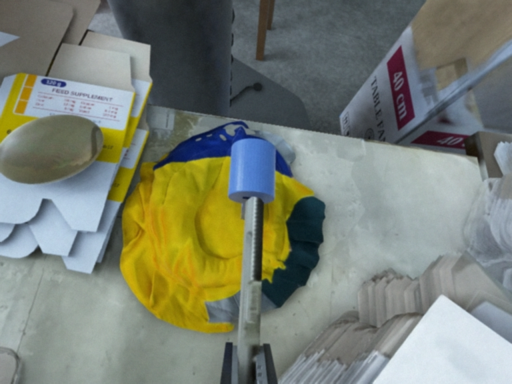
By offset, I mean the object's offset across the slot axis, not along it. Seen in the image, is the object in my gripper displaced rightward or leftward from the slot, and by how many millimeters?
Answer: Rightward, 2 mm

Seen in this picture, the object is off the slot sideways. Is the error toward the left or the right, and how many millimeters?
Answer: Toward the right, 2 mm

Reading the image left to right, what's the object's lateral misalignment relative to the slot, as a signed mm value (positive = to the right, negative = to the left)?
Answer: +2 mm

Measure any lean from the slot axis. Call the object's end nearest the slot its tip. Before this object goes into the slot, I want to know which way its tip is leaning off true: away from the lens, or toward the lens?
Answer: Away from the lens

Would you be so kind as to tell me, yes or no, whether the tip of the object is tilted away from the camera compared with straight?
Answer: Yes

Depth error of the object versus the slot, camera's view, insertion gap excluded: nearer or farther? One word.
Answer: nearer

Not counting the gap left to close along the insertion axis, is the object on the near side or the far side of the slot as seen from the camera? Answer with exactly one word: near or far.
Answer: near
